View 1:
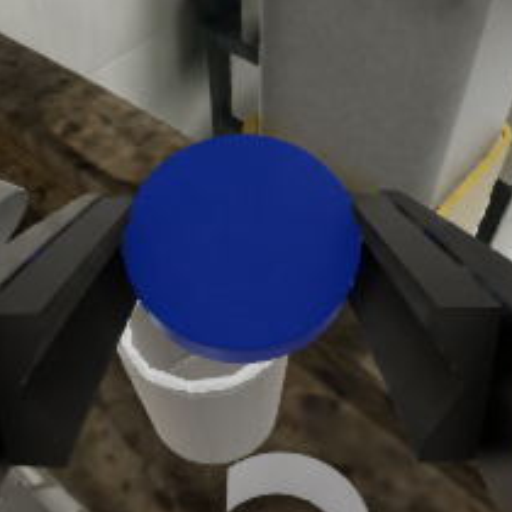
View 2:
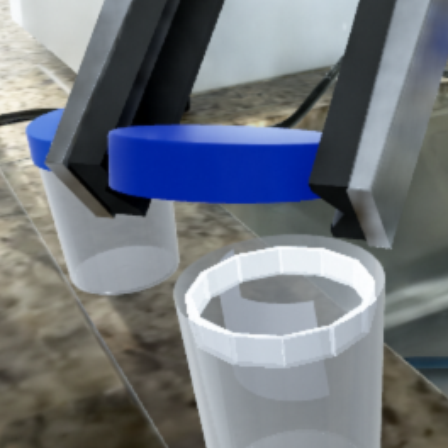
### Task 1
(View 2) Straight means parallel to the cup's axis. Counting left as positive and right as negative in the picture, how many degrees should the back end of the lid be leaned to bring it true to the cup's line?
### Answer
7°

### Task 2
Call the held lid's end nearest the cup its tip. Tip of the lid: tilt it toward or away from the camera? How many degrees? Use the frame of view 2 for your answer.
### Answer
Away, 14°

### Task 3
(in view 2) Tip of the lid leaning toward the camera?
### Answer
Yes

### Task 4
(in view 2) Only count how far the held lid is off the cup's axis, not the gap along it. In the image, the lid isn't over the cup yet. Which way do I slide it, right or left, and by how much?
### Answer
Right, 8 mm

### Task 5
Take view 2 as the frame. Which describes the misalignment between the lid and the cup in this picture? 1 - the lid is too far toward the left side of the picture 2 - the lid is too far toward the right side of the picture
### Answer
1

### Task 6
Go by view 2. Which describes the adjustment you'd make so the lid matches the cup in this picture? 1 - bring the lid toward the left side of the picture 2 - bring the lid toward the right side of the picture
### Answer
2

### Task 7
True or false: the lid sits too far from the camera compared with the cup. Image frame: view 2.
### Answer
True

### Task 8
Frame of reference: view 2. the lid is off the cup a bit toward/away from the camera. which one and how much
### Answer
away, 5 mm

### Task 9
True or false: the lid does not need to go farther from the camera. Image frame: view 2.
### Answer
True
